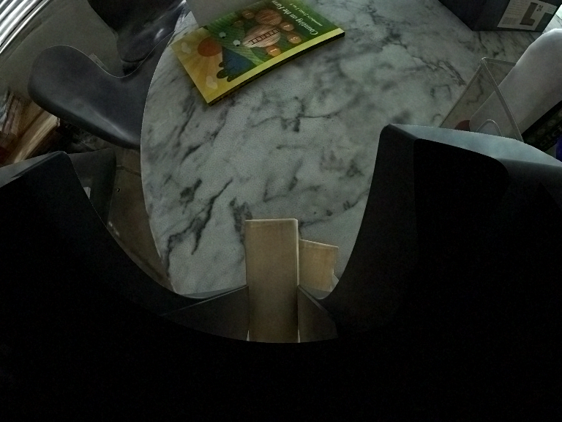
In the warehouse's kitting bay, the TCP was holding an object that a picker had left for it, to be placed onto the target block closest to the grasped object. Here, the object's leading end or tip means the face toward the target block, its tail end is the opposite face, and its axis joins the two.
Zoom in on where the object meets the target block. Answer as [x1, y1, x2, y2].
[180, 140, 430, 390]
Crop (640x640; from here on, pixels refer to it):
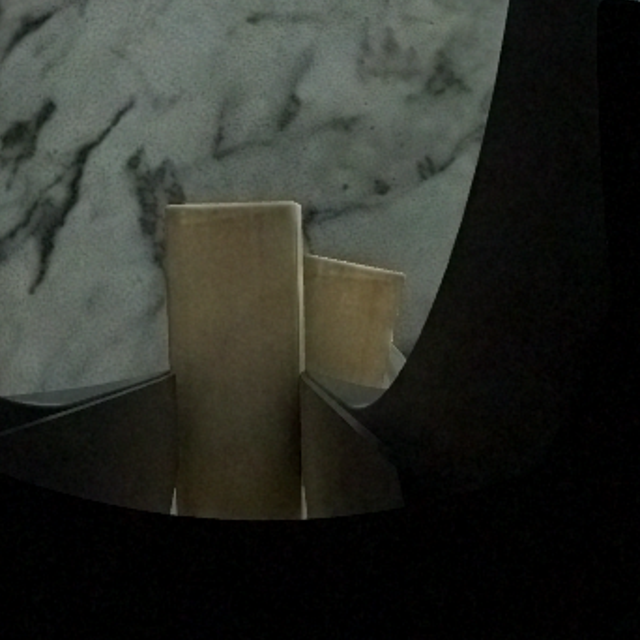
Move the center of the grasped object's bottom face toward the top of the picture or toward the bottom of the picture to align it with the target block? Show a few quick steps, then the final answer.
Leading end at [245, 390], target block at [319, 422]
Gap along the axis ≈ 18.5 mm
Pushed straight on, it lands at [258, 385]
Its miss has a component of 37.2 px toward the top of the picture
Scale that way ≈ 4.26 px/mm
Offset = 37.2 / 4.26 = 8.7 mm
Final answer: down
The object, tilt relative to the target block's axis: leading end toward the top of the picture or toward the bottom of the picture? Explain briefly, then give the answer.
Leading end at [245, 390]
10 mm back along its center line: [237, 402]
If it were straight, that would be at [237, 393]
The difference has a component of 9.0 px toward the bottom of the picture
At about 5.18 px/mm, that's 9.0 / 5.18 = 1.7 mm
Its tail end leans asin(1.7 / 10) = 10° that way, so its leading end points toward the top of the picture
Final answer: up
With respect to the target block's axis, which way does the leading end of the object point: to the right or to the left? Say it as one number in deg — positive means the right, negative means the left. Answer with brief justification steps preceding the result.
Leading end at [245, 390]
10 mm back along its center line: [237, 402]
If it were straight, that would be at [237, 393]
The difference has a component of 0.4 px to the right
At about 5.19 px/mm, that's 0.4 / 5.19 = 0.1 mm
Its tail end leans asin(0.1 / 10) = 1° that way, so its leading end points to the left
Final answer: -1
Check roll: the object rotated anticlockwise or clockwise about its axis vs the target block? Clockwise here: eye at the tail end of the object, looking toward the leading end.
anticlockwise
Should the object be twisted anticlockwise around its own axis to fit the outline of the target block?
no
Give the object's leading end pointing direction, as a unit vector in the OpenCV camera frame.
[0.13, 0.07, 0.99]
